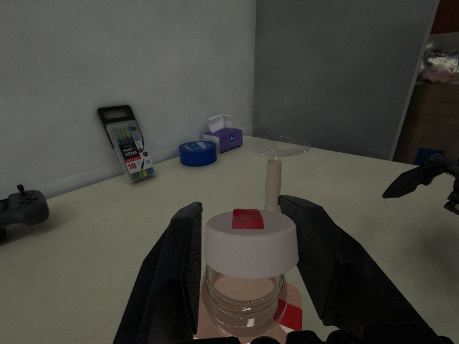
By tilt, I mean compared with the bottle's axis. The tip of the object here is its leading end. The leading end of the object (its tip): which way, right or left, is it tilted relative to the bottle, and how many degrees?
Right, 2°
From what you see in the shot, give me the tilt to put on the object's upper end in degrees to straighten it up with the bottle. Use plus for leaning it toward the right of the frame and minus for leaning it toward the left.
2°
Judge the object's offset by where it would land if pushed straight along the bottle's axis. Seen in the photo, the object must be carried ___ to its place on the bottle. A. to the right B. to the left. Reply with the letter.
B
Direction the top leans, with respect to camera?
Away from the camera.
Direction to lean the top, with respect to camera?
Toward the camera.
